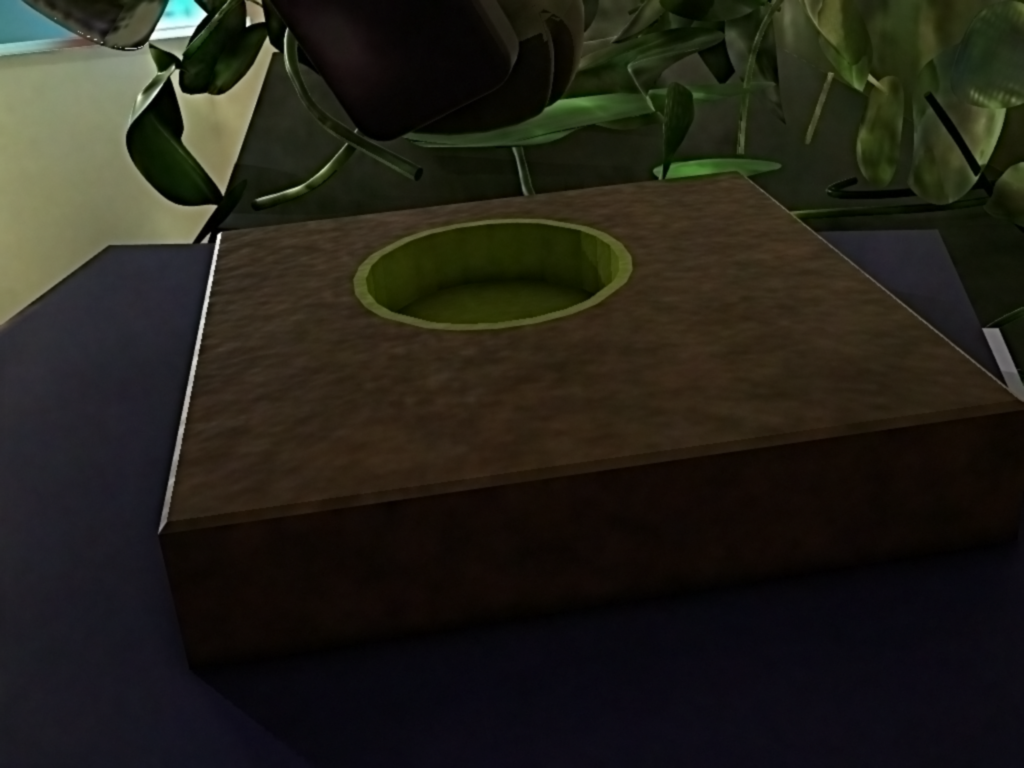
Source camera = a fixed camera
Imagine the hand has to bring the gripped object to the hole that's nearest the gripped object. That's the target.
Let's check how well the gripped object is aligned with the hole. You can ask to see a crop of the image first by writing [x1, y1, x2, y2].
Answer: [160, 0, 760, 600]
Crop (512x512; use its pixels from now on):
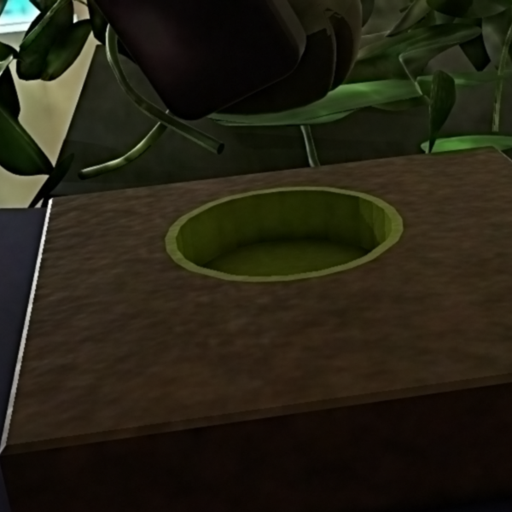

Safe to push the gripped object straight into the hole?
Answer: No. Swing the gripped object's upper end 4 degrees left and 13 degrees away from the camera, pivoting on its lower end. Shift the gripped object 3.5 mm right and 3.5 mm towards the camera. Then slide it straight in.
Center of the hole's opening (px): [283, 228]
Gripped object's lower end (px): [248, 71]
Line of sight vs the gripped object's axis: 65 degrees
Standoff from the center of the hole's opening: 26.6 mm
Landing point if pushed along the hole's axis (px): [263, 223]
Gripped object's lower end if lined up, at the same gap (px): [269, 73]
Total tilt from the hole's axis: 14 degrees
